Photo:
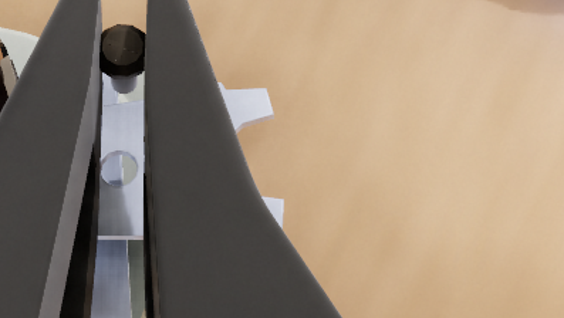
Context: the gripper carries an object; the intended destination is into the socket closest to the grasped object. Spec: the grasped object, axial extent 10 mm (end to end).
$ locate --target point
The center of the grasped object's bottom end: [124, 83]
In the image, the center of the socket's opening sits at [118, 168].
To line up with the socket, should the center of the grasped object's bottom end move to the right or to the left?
left
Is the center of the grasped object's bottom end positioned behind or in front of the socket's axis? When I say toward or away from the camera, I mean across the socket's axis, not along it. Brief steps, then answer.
Bottom at [124, 83], socket at [118, 168]
Gap along the axis ≈ 12.8 mm
Pushed straight in, it lands at [132, 130]
Its miss has a component of 34.4 px away from the viewer
Scale that way ≈ 8.32 px/mm
Offset = 34.4 / 8.32 = 4.1 mm
So: behind
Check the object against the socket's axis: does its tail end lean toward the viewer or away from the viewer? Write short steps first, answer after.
Bottom at [124, 83]
10 mm back along its center line: [122, 46]
If it were straight, that would be at [116, 40]
The difference has a component of 6.3 px toward the viewer
At about 9.25 px/mm, that's 6.3 / 9.25 = 0.7 mm
Its tail end leans asin(0.7 / 10) = 4° that way, so its bottom points away from the viewer
So: toward
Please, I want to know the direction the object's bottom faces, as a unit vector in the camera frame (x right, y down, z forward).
[0.06, 0.38, 0.92]
